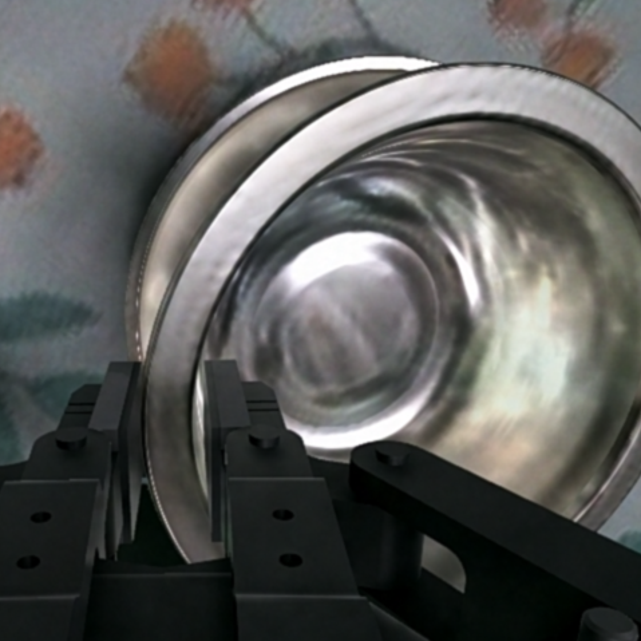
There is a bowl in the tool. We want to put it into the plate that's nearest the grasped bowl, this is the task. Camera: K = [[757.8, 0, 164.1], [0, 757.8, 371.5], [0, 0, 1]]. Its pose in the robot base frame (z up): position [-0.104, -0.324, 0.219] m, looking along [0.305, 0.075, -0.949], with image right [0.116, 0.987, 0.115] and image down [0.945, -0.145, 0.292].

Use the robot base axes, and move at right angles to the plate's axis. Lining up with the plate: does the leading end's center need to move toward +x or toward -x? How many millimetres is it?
0 mm
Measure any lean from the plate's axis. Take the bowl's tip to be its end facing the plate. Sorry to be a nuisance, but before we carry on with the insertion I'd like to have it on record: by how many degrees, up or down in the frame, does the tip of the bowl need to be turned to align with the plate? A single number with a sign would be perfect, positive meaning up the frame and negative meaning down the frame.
-3°
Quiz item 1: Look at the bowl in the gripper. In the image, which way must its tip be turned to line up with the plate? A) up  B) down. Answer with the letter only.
B
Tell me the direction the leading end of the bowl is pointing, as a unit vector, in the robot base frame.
[-0.07, -0.13, -0.99]
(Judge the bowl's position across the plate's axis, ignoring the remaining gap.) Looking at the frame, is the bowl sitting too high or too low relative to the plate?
Too low
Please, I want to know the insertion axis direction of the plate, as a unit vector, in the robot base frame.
[0.00, 0.00, -1.00]
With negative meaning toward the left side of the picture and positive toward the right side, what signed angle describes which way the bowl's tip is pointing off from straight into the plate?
-8°
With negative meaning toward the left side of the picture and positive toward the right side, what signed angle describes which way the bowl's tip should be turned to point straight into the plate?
+8°
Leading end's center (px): x=345, y=331
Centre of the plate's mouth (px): x=366, y=315
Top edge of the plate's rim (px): x=386, y=70
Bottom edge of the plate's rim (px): x=350, y=521
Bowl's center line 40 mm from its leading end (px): x=428, y=384
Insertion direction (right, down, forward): [-0.11, -0.29, 0.95]
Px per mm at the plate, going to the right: 3.4
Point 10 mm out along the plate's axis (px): x=380, y=324
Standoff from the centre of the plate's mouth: 11 mm
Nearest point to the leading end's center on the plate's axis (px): x=381, y=325
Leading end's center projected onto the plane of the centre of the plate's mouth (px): x=331, y=322
